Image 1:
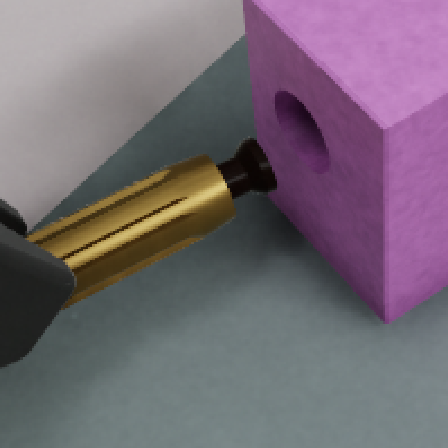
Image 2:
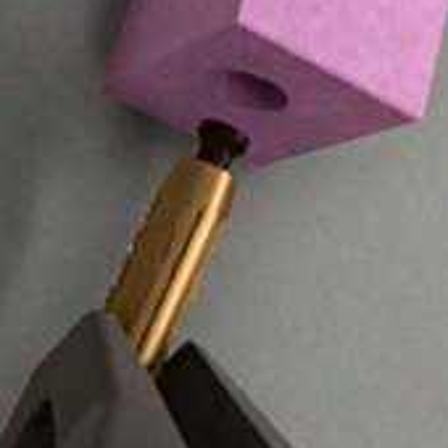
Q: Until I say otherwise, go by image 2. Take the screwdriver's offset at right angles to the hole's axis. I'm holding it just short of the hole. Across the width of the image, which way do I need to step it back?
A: To the right.
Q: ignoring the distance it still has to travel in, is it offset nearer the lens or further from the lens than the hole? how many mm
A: further from the lens, 1.8 mm
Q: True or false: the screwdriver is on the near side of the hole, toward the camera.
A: False
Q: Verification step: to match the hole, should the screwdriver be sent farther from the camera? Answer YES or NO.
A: NO
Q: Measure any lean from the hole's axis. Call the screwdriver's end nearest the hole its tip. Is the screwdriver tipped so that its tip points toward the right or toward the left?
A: Its tip points toward the right.
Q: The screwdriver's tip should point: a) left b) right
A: a
